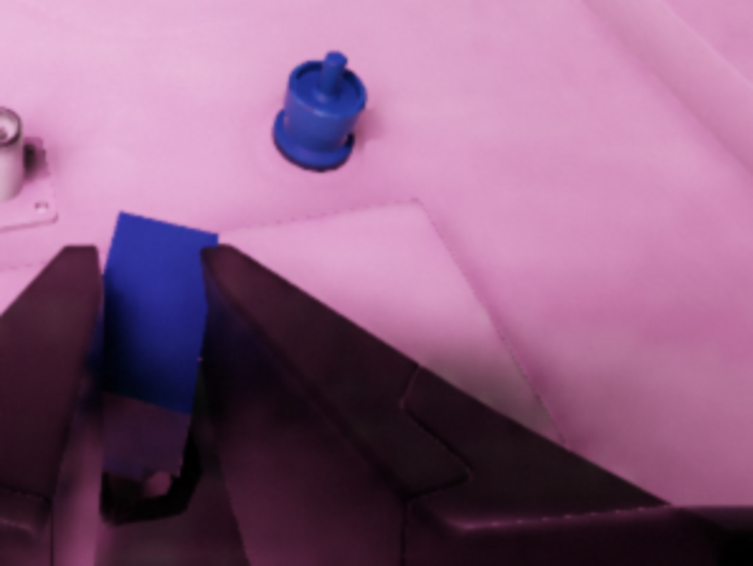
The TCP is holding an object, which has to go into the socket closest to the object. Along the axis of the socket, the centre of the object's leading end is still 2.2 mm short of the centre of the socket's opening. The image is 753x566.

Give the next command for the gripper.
Roll the object 27 degrees counterclockwise, as seen from its tail end. Then slide it straight in.
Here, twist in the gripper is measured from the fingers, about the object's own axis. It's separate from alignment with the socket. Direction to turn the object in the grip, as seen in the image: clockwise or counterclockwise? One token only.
counterclockwise
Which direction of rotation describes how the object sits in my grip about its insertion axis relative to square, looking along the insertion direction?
Clockwise
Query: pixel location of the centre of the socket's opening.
(134, 420)
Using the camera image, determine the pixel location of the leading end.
(139, 410)
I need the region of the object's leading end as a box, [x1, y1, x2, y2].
[96, 342, 177, 480]
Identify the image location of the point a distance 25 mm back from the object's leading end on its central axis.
(150, 310)
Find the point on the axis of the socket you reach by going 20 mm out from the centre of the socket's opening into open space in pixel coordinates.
(144, 347)
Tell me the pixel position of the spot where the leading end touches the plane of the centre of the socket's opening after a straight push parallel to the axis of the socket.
(138, 417)
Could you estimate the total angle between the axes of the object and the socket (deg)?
1 degree
